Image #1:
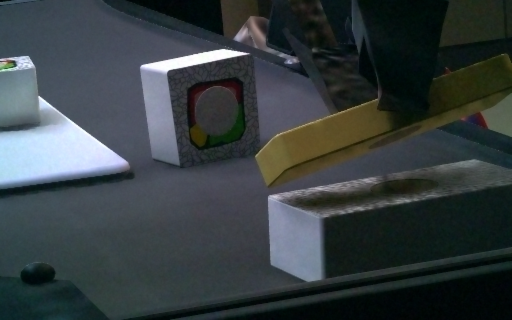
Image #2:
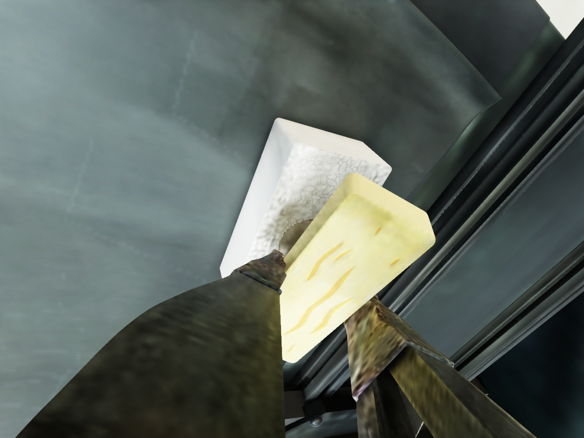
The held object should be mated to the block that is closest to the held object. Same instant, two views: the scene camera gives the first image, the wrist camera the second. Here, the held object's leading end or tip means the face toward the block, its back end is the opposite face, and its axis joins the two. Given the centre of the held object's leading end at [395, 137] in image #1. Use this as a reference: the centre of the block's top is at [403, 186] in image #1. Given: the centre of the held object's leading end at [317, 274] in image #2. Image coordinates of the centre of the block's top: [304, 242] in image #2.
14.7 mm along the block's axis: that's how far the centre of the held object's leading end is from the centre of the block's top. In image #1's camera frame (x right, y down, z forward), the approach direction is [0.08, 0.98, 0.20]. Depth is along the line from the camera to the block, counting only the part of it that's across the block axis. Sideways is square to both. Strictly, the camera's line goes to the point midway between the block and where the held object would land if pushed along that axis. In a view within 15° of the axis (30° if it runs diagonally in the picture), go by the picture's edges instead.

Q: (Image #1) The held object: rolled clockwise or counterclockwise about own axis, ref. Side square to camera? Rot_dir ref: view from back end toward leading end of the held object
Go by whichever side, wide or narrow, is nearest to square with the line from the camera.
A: counterclockwise
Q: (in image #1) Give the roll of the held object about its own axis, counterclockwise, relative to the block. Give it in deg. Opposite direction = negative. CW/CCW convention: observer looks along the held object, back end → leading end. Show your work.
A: Across its leading end, its midline runs from [276, 180] to [509, 95]
Matched to the block, that would run from [279, 177] to [505, 98]
So it's rolled about 5° clockwise
Answer: -5
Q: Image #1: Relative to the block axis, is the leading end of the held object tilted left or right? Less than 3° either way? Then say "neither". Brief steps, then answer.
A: Leading end at [395, 137]
10 mm back along its center line: [381, 105]
If it were straight, that would be at [392, 103]
The difference has a component of 11.2 px left
At about 3.5 px/mm, that's 11.2 / 3.5 = 3.2 mm
Its back end leans asin(3.2 / 10) = 19° that way, so its leading end points right
Answer: right
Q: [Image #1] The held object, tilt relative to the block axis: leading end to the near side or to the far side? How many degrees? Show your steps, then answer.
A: If it were straight, the held object would be seen about 79° from end-on
It's seen about 97° from end-on
Its back end leans 97 - 79 = 18° to the far side, so its leading end points to the near side
Answer: 18° to the near side
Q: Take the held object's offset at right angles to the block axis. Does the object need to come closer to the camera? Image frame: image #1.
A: No.
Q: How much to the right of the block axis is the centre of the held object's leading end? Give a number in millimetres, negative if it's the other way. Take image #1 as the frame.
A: -1.3
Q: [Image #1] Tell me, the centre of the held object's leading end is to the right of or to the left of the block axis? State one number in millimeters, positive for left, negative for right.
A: 1.3
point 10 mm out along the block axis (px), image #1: [400, 152]
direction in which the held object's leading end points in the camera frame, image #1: [0.38, 0.92, -0.14]
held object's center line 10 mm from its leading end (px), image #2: [315, 299]
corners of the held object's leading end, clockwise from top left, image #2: [351, 168], [432, 214], [297, 340], [240, 315]
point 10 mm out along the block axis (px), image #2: [314, 261]
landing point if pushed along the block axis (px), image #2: [303, 245]
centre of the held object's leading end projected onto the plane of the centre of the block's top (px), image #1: [398, 187]
